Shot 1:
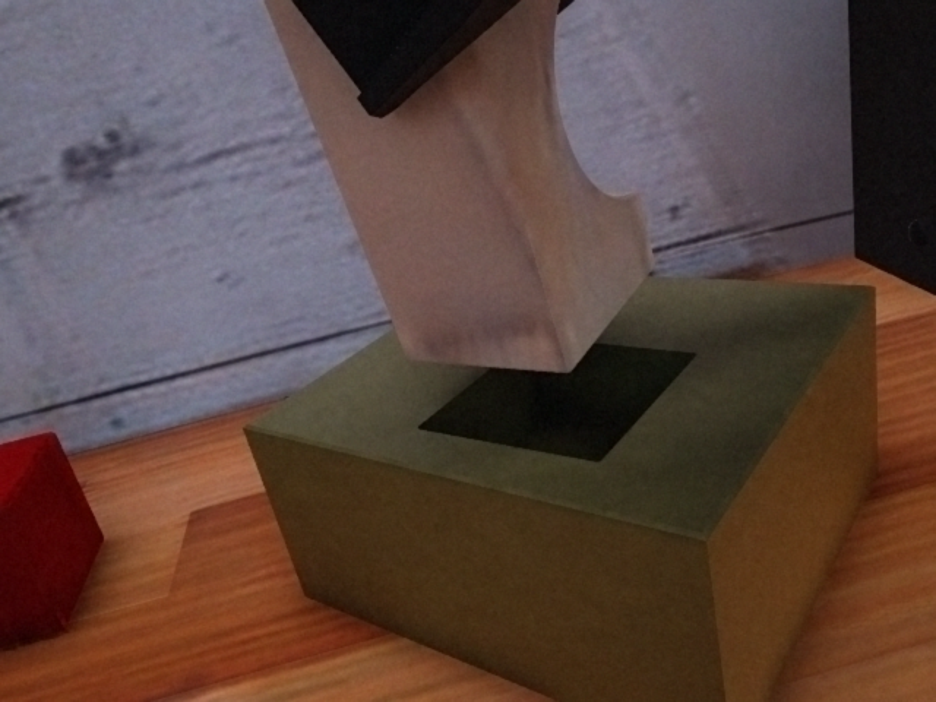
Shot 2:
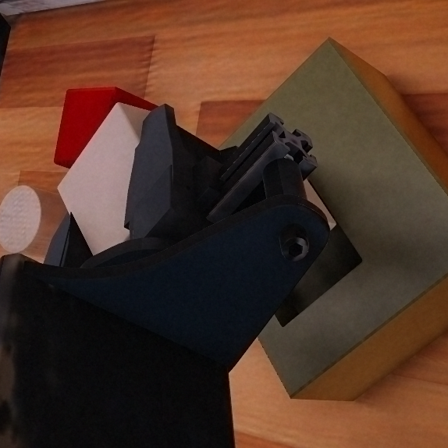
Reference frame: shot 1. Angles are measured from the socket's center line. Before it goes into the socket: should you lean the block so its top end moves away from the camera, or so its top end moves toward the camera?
away
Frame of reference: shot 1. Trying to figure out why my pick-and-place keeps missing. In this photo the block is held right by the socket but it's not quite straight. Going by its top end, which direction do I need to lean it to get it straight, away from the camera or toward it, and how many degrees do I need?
Away from the camera, 6°
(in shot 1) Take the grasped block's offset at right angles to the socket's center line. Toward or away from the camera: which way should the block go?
Toward the camera
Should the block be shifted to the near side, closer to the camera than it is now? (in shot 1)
Yes
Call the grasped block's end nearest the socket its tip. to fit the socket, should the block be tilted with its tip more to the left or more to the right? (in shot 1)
left
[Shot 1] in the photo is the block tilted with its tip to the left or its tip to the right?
right
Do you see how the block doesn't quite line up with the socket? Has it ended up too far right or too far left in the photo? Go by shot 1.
It's ended up too far left.
